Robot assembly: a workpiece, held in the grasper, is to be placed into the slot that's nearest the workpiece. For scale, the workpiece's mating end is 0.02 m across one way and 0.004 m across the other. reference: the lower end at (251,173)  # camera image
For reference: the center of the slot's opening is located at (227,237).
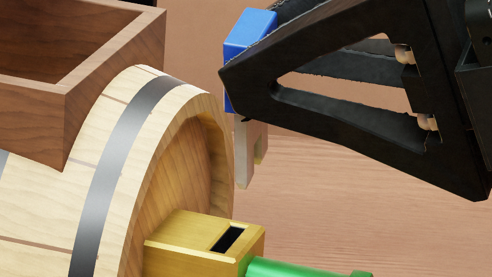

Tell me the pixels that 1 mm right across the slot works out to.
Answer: 3.3
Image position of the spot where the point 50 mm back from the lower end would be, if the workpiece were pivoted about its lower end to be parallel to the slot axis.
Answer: (263,15)
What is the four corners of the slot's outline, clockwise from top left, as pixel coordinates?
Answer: (230,222), (247,226), (224,253), (207,249)
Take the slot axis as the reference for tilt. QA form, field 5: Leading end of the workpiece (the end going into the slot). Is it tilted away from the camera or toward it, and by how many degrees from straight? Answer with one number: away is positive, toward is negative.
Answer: 11.2°
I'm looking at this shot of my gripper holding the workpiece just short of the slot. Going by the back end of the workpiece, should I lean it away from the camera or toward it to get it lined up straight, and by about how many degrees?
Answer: Away from the camera, 11.2°
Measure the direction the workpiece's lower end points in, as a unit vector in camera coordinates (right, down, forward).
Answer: [0.00, 0.83, 0.56]
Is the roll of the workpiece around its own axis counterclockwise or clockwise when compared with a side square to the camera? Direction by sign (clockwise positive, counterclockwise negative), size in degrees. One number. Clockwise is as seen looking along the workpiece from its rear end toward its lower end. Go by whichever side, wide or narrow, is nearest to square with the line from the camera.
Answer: 18.2
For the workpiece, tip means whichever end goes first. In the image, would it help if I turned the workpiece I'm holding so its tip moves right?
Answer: No
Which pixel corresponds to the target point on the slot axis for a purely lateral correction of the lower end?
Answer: (232,166)
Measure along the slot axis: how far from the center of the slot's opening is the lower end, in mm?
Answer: 23.5 mm
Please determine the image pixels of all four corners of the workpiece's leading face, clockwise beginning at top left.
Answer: (256,155), (266,157), (246,191), (237,190)
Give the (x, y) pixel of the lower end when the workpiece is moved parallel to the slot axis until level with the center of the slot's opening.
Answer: (246,244)
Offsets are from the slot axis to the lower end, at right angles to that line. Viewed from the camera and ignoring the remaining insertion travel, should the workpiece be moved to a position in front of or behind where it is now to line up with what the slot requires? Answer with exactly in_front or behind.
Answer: behind
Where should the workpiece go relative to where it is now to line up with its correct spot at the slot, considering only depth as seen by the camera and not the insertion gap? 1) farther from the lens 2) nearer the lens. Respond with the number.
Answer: 1
